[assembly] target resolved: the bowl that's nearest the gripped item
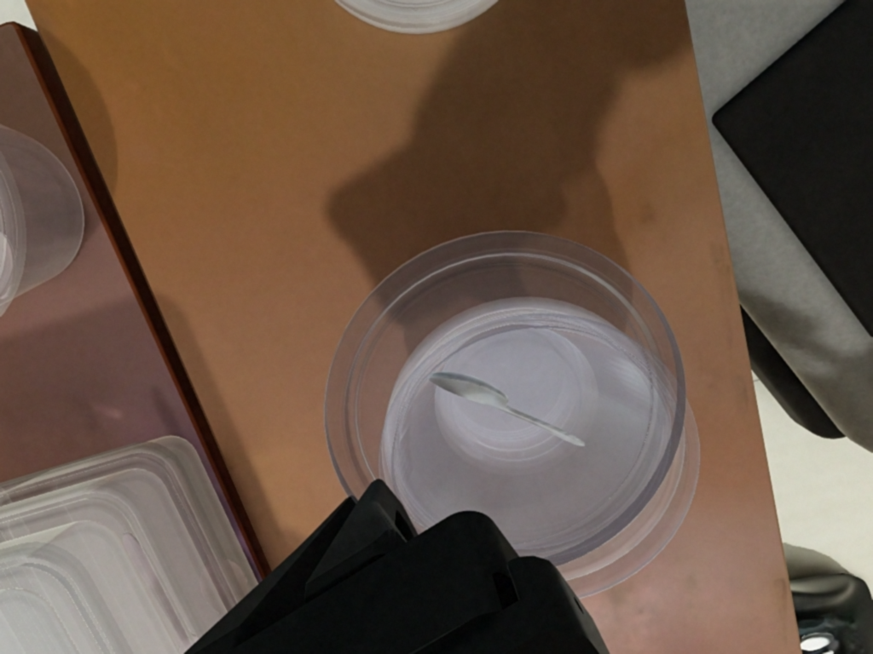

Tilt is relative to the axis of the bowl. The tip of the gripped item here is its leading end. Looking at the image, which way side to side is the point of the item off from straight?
Left
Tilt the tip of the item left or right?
Right
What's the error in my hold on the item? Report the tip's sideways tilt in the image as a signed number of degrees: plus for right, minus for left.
-4.9°
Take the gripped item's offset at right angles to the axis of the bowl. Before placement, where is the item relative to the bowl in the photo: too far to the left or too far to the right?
It's too far to the left.
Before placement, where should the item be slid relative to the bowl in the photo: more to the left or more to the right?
It should be slid more to the right.
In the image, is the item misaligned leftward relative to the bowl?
Yes
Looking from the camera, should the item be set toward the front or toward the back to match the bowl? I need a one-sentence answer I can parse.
It should be set toward the back.
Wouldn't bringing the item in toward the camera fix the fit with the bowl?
No
